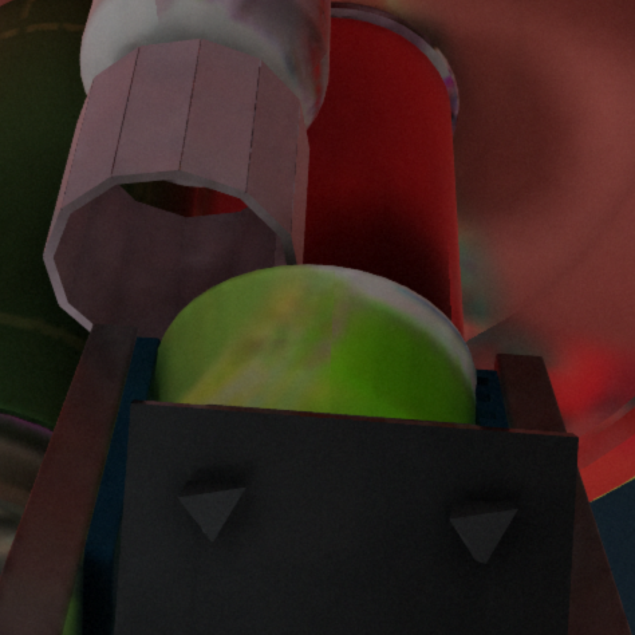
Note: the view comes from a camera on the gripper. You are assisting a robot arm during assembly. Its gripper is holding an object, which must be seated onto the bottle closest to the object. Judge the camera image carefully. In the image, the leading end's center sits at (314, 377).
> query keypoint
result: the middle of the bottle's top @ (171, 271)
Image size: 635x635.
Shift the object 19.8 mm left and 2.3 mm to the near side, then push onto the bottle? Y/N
Yes. It's already straight, so go ahead.
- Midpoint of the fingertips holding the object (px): (310, 420)
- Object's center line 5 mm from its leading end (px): (312, 407)
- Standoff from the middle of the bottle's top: 14.5 mm
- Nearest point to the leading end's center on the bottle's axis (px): (159, 348)
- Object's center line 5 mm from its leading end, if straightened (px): (312, 406)
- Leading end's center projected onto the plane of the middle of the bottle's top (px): (317, 298)
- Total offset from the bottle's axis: 20.0 mm
